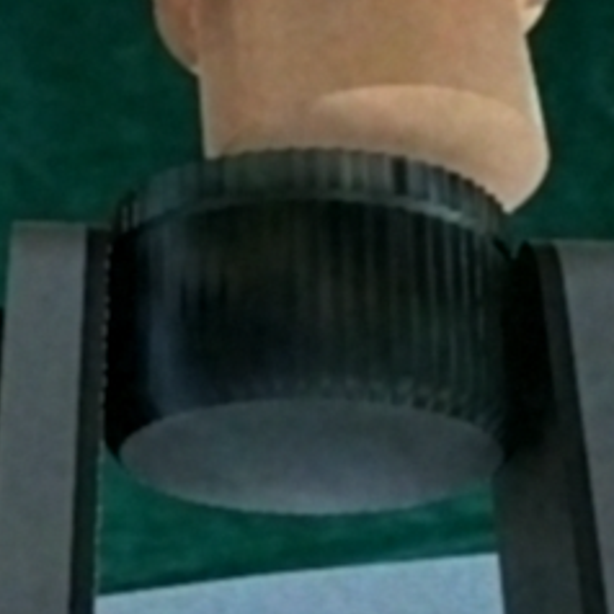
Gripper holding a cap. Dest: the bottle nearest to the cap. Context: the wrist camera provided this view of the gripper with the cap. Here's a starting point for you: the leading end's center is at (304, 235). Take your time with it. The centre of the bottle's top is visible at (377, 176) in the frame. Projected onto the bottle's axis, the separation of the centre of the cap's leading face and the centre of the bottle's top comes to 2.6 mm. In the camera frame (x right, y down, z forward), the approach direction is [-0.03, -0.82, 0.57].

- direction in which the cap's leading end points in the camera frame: [0.04, -0.87, 0.50]
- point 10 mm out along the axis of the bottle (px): (394, 300)
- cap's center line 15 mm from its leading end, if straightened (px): (324, 426)
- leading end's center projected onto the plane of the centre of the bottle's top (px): (300, 204)

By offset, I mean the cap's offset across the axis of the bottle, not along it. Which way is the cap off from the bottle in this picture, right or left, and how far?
Left, 5.8 mm

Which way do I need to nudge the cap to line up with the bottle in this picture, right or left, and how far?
Right, 5.8 mm

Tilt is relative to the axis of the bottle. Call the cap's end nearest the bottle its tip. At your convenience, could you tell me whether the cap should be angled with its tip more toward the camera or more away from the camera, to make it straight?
Away

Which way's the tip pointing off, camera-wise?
Toward the camera.

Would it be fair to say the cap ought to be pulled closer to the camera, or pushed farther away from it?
pulled

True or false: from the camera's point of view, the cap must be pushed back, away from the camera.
False
